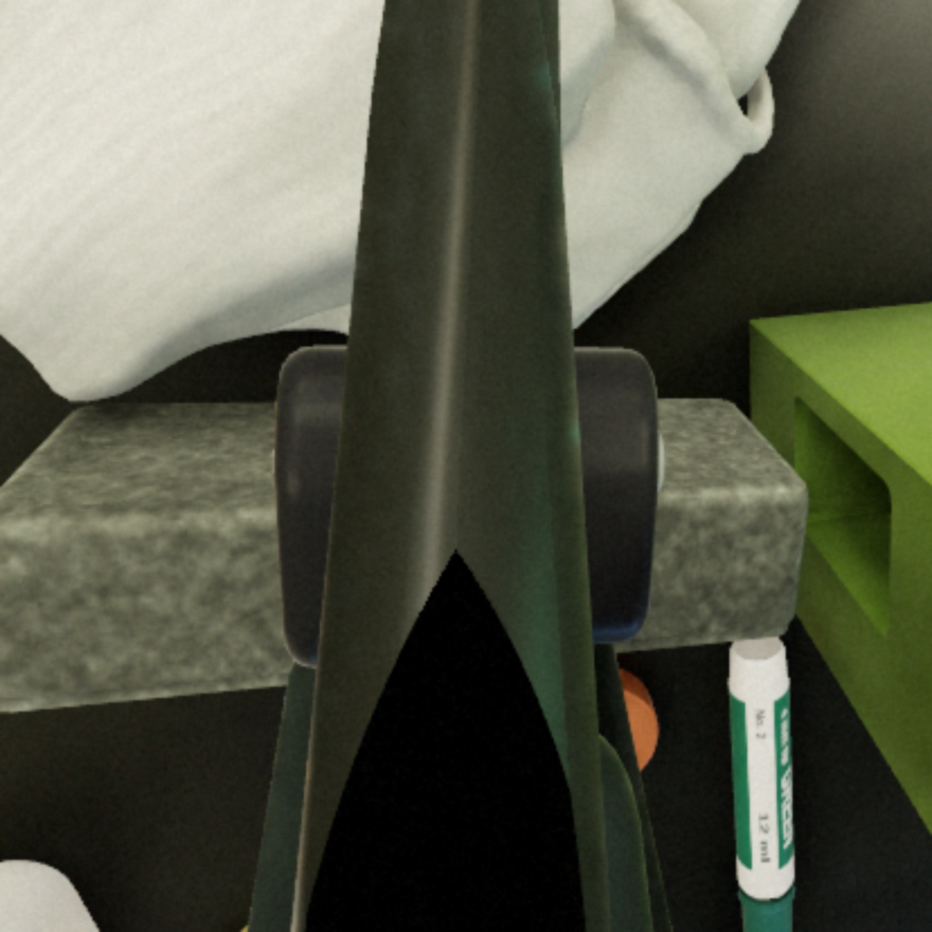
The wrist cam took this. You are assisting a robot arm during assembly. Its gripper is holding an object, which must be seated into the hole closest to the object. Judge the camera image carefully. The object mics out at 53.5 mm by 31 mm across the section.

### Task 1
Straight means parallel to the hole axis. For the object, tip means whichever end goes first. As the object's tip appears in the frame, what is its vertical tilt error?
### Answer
Tip tilted down

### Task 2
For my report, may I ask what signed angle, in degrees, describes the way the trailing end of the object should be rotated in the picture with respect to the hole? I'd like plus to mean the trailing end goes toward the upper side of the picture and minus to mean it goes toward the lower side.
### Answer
-5°

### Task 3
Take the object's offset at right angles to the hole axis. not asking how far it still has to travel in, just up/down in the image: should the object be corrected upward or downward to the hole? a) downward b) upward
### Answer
a

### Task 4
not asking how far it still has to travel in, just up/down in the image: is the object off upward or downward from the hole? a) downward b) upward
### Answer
b

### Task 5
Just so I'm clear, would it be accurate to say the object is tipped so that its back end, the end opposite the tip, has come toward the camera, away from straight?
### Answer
Yes

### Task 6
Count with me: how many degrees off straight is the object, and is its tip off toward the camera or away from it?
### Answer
5 degrees, away from the camera.

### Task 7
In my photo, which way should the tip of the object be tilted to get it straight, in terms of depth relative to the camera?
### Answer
Toward the camera
